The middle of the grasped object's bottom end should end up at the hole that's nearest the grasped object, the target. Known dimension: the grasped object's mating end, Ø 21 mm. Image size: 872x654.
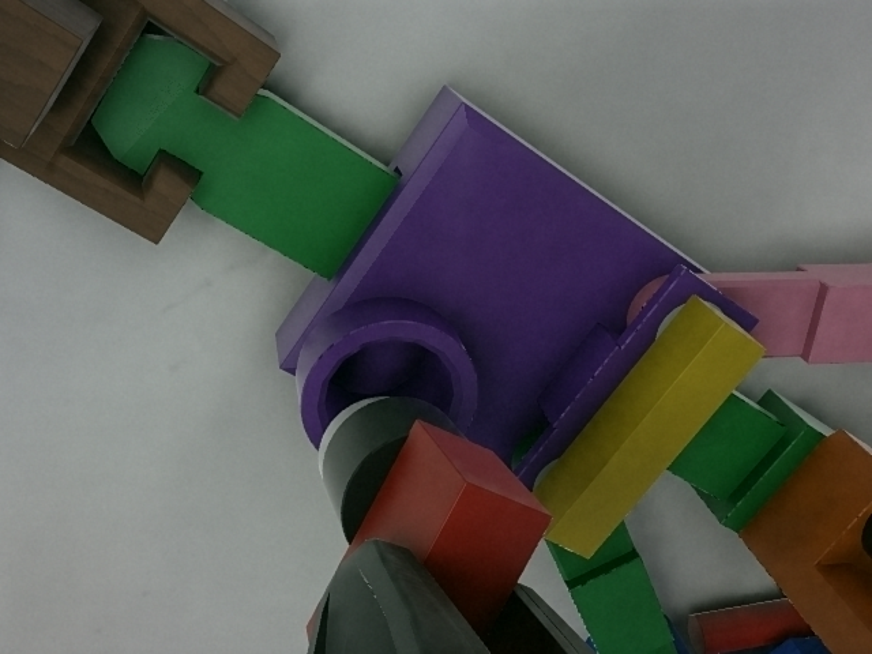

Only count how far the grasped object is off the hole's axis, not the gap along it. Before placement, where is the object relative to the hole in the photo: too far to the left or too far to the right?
It's too far to the left.
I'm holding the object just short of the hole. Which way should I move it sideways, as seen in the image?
Right.
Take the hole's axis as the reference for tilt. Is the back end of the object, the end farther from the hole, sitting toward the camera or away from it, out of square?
Toward the camera
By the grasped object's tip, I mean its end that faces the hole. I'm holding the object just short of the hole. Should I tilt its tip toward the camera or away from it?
Toward the camera.
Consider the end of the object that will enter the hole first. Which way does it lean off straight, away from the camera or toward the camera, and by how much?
Away from the camera, 9°
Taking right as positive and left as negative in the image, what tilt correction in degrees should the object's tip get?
7°
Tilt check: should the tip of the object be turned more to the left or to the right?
right
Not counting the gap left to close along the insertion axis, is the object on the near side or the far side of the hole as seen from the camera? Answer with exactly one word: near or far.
far
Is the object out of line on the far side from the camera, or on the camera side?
On the far side from the camera, 1 mm.
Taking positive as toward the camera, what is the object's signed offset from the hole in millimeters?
-1 mm
